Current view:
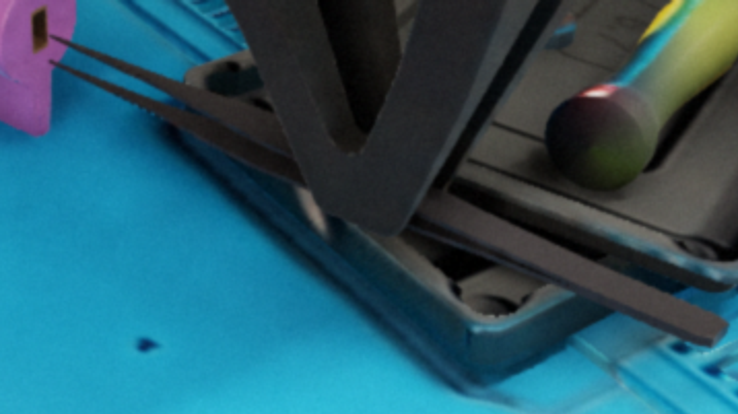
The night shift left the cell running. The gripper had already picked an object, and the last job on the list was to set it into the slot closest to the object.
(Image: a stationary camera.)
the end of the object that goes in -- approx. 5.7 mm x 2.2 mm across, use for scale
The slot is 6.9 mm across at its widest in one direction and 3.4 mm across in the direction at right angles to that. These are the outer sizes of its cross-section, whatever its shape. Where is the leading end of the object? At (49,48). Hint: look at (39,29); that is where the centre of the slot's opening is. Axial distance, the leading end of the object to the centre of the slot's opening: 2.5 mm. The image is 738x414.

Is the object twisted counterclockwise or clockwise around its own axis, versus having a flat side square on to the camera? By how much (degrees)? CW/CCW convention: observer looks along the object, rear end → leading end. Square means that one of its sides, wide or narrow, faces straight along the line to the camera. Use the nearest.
counterclockwise, 31.2 deg
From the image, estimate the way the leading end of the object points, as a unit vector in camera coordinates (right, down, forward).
[-0.77, -0.41, 0.49]
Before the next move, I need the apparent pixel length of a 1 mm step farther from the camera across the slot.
3.5
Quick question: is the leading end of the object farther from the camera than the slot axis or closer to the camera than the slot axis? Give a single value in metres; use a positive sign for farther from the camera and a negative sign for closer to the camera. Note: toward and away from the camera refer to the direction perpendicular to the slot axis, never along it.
0.0015
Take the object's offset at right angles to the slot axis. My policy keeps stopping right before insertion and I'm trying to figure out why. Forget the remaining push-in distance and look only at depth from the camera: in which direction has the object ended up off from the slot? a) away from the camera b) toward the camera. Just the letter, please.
a
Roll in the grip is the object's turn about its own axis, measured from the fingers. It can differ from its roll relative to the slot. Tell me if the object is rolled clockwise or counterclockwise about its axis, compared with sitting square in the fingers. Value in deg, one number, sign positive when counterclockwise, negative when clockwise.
-7.3
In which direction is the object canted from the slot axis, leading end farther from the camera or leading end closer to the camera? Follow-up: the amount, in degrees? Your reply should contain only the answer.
farther, 1.1 deg
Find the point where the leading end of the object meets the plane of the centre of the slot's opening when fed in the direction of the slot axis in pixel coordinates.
(39,43)
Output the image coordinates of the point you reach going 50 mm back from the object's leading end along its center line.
(282,146)
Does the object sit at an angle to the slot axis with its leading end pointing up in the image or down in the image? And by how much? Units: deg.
down, 0.7 deg
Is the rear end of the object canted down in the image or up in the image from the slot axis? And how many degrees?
up, 0.7 deg
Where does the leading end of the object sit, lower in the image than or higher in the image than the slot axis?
lower
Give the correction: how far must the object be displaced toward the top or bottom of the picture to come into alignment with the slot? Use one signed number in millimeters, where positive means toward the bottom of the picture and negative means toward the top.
-2.3 mm
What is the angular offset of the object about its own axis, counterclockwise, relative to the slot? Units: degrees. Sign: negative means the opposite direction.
-7.6
